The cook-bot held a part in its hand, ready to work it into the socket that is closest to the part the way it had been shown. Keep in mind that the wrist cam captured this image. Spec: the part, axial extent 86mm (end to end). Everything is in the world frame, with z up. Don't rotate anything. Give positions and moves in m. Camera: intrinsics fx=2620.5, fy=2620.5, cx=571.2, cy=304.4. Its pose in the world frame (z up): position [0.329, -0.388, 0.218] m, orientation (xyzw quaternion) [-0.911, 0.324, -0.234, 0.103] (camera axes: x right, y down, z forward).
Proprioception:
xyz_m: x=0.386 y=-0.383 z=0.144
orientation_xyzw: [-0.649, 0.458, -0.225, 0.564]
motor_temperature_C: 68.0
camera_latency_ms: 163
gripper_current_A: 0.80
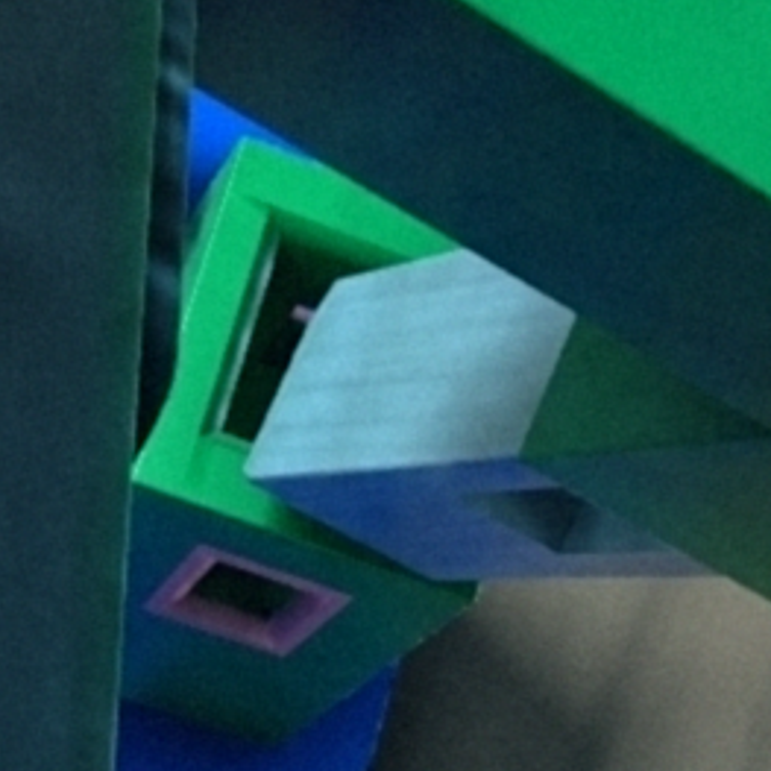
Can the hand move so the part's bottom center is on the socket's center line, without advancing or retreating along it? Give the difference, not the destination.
x=0.006 y=0.003 z=0.000
